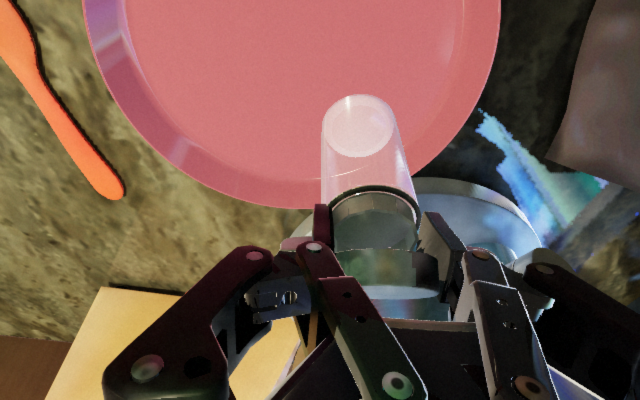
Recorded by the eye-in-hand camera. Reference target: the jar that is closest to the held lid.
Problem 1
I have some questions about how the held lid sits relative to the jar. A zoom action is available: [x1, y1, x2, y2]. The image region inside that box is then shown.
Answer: [280, 140, 490, 350]
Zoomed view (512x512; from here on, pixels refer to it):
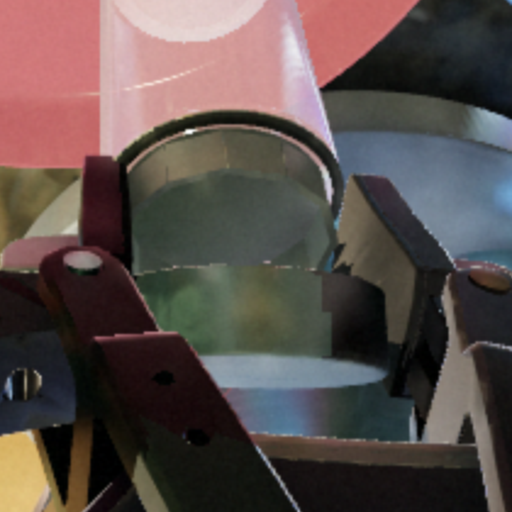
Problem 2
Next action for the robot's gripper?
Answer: Tilt the held lid's back end 7° right and 27° to the near side, pivoting on its leading end. Move the held lid 2 mm left. Then guide it straight on.
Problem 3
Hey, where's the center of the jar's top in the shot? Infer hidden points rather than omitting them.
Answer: (225, 246)
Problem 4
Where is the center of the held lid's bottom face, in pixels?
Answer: (244, 294)
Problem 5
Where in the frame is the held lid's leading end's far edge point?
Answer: (253, 318)
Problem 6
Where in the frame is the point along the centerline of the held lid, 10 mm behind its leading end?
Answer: (244, 357)
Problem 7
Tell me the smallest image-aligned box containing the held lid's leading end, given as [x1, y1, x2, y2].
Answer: [110, 264, 383, 318]
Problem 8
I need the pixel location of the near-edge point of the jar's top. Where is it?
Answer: (215, 168)
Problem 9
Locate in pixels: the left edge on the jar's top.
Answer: (117, 259)
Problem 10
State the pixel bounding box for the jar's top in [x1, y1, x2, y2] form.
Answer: [116, 168, 336, 314]
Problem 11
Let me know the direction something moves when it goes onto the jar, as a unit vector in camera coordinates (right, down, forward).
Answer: [0.00, -0.68, 0.73]
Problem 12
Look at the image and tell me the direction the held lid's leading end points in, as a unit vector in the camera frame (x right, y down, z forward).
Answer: [0.04, -0.94, 0.34]
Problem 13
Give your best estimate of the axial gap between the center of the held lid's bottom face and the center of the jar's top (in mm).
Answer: 11
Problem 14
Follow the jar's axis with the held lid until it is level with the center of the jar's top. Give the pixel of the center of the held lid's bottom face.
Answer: (237, 244)
